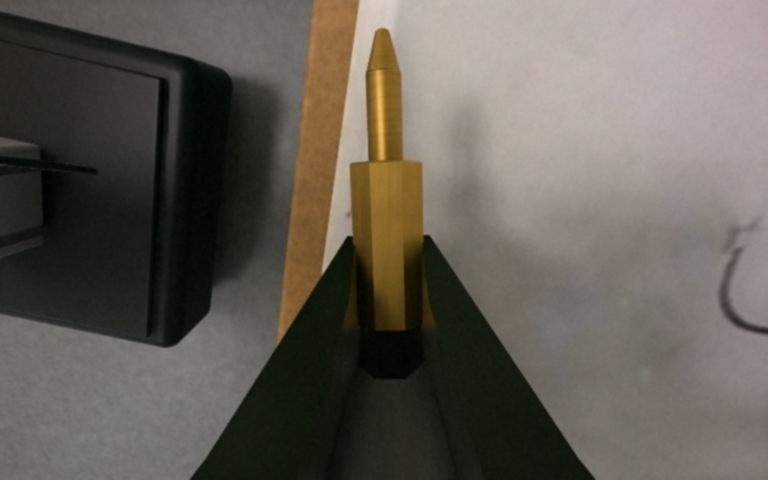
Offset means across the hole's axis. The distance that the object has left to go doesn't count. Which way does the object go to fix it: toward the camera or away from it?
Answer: Toward the camera, 3 mm.

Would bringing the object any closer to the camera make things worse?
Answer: No

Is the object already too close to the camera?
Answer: No

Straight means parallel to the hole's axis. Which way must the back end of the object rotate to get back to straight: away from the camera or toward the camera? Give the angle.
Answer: Toward the camera, 28°
